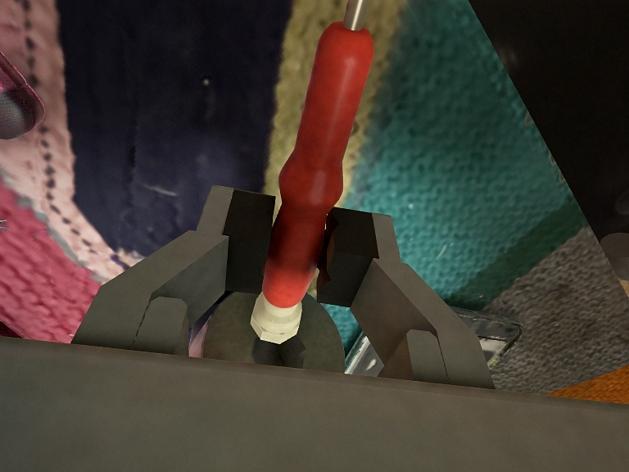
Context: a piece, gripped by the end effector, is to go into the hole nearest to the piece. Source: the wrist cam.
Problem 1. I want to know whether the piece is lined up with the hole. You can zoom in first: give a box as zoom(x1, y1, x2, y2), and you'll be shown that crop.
zoom(180, 160, 450, 430)
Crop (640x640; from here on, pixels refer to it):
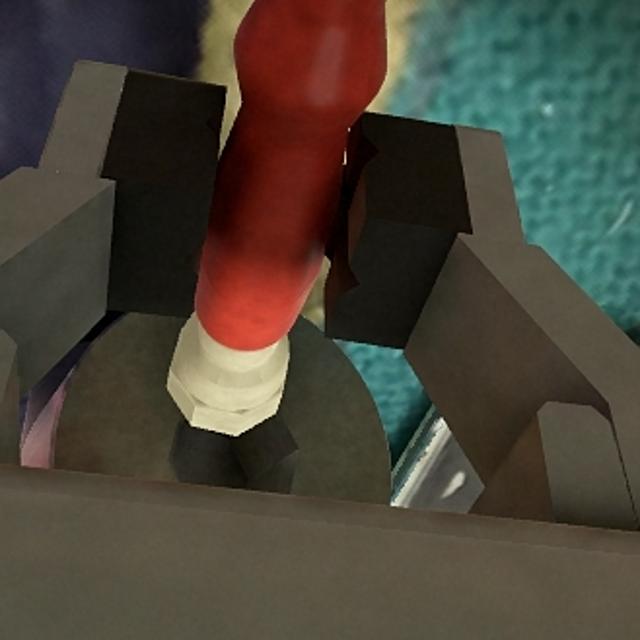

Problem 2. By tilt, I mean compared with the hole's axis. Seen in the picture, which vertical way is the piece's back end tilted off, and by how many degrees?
Up, 9°

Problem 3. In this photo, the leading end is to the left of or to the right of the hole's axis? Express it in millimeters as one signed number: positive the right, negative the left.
-3.4

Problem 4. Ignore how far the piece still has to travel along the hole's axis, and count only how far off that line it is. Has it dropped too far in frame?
No

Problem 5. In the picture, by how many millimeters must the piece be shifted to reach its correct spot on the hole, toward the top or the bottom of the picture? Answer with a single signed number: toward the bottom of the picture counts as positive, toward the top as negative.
+8.2 mm
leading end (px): [225, 383]
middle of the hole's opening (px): [235, 453]
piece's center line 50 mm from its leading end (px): [290, 132]
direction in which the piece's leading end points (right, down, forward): [-0.20, 0.64, 0.74]
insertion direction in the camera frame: [-0.43, 0.48, 0.76]
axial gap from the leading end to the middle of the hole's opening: 3.9 mm
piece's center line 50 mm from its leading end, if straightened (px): [415, 218]
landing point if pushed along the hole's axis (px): [215, 391]
